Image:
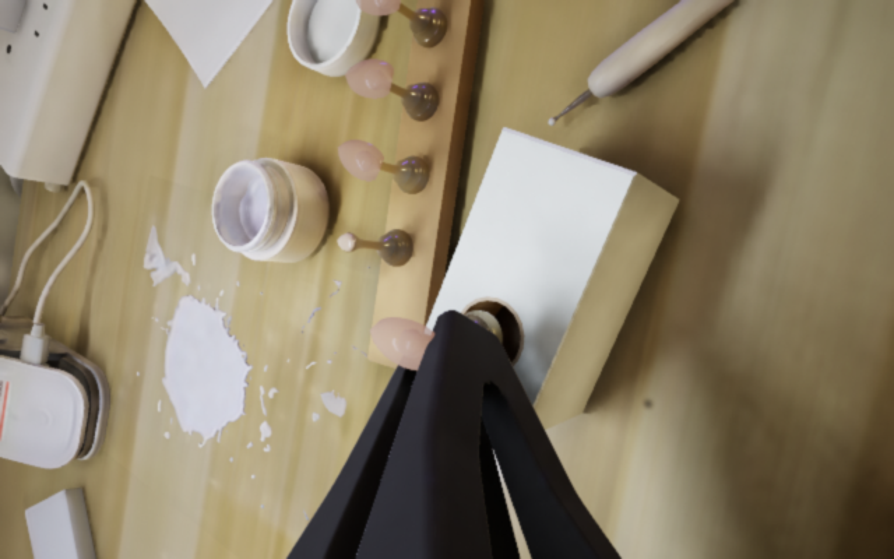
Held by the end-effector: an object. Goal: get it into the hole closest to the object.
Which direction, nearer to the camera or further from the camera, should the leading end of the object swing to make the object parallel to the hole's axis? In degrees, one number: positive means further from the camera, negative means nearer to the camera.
4
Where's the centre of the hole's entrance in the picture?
x=488, y=336
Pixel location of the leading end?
x=480, y=337
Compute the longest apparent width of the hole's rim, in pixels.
72 px
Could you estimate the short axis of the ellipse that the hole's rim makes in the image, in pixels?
62 px
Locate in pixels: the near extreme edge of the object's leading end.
x=503, y=334
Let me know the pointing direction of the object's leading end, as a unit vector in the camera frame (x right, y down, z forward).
[0.60, 0.02, 0.80]
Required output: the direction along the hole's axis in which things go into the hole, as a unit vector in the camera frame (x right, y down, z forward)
[0.54, 0.03, 0.84]
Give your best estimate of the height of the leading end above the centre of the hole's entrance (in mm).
4 mm
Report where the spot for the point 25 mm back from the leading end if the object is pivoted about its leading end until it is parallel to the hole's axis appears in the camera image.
x=411, y=344
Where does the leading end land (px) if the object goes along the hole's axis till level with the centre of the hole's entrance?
x=489, y=336
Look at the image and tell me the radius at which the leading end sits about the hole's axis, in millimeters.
0 mm
